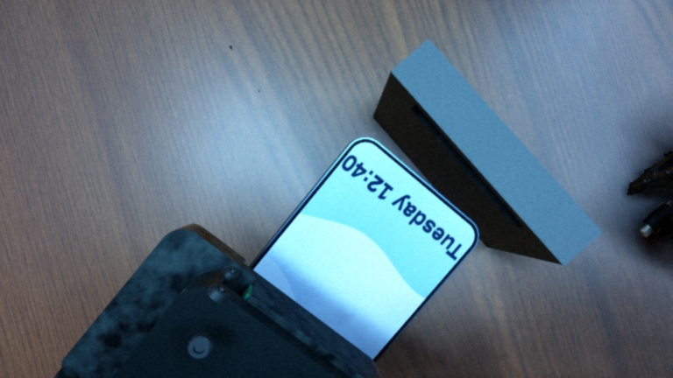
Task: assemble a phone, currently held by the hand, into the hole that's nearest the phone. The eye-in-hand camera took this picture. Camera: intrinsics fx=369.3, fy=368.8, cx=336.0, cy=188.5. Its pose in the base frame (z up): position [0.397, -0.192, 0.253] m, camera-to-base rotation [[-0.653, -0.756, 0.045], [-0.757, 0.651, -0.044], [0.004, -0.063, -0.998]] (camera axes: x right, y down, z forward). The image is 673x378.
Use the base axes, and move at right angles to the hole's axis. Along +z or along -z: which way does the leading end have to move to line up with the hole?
-z
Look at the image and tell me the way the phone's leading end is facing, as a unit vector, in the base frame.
[0.16, -0.98, 0.11]
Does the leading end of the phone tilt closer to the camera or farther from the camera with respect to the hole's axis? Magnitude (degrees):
closer, 8°
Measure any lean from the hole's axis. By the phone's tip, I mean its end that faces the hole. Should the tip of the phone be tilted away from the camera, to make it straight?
Yes
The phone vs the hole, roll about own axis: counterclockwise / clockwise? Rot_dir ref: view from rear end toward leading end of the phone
clockwise
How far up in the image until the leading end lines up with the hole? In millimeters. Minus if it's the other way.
-7
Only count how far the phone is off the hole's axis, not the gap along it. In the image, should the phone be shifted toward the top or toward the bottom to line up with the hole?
Toward the bottom
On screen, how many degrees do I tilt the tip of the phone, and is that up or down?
9°, down
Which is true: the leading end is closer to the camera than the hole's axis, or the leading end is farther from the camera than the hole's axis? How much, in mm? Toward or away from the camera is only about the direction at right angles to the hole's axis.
closer, 9 mm
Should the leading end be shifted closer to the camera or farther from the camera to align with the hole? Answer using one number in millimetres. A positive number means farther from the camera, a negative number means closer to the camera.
9
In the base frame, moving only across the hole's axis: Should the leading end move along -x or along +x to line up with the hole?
-x
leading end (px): [424, 181]
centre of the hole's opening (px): [465, 166]
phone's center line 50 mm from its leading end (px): [355, 263]
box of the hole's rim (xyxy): [410, 103, 524, 227]
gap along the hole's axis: 22 mm
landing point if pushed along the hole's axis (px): [459, 150]
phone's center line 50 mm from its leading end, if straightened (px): [342, 252]
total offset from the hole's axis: 12 mm
